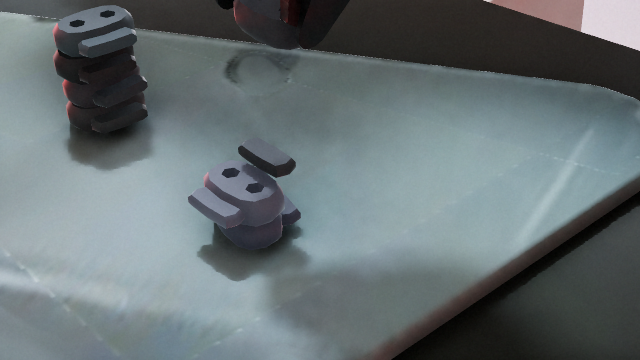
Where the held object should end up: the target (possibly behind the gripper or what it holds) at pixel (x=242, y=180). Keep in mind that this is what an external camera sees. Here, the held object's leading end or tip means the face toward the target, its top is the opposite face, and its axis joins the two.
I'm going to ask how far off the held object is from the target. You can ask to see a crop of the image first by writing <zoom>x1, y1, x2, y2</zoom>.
<zoom>140, 0, 480, 340</zoom>
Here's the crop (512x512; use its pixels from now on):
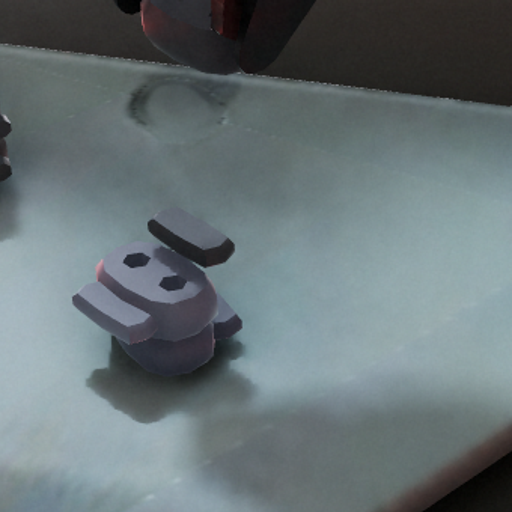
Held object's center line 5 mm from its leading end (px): [204, 16]

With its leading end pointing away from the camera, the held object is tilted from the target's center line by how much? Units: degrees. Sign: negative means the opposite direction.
1.2
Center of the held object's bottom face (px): [206, 46]

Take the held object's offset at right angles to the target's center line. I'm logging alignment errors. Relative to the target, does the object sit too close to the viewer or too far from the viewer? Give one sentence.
It sits too far from the viewer.

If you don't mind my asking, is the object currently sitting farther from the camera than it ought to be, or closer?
farther
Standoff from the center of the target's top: 34.8 mm
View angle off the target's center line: 55.7°
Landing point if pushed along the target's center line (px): [218, 240]
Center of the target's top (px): [154, 271]
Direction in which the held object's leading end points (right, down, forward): [0.03, 0.81, 0.58]
